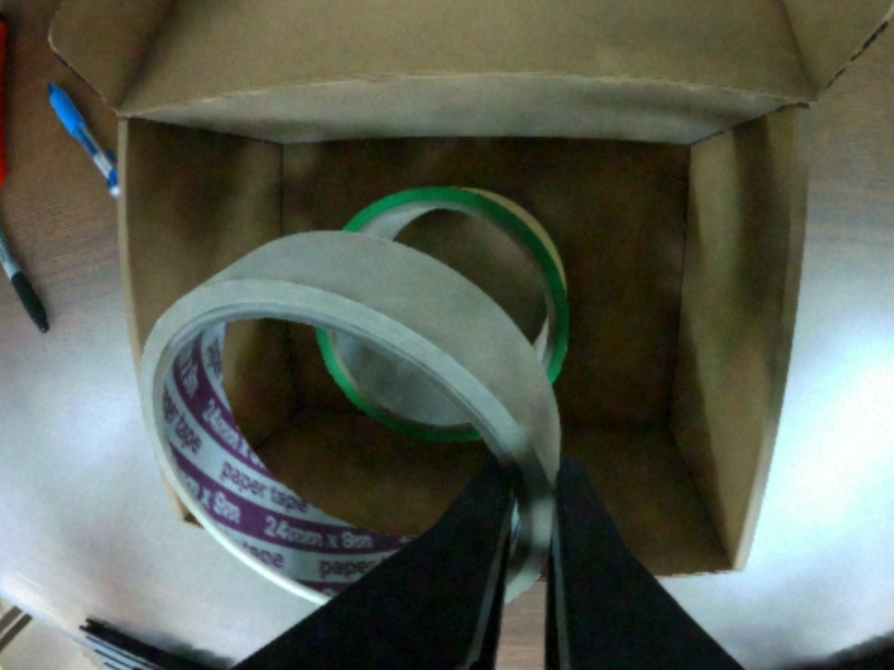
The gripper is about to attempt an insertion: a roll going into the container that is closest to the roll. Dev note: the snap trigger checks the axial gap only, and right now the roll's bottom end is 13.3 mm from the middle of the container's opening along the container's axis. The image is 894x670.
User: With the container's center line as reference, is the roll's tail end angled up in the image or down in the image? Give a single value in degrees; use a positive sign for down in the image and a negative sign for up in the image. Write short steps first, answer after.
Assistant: Leading end at (362, 424)
20 mm back along its center line: (329, 484)
If it were straight, that would be at (328, 468)
The difference has a component of 18.2 px down in the image
At about 4.46 px/mm, that's 18.2 / 4.46 = 4.1 mm
Its tail end leans asin(4.1 / 20) = 12° that way, so its leading end points up in the image
=> +12
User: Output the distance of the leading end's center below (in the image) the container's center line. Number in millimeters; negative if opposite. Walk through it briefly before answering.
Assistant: Leading end at (362, 424), container at (404, 361)
Gap along the axis ≈ 13.3 mm
Pushed straight in, it lands at (380, 401)
Its miss has a component of 41.3 px down in the image
Scale that way ≈ 3.84 px/mm
Offset = 41.3 / 3.84 = 10.8 mm
=> +10.8
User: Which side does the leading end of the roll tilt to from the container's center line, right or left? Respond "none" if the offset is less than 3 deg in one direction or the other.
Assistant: none
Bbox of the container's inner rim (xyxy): [126, 103, 798, 570]
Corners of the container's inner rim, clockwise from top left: (126, 115), (798, 103), (732, 570), (182, 521)
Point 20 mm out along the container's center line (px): (378, 392)
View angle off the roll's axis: 44 deg
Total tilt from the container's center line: 12 deg
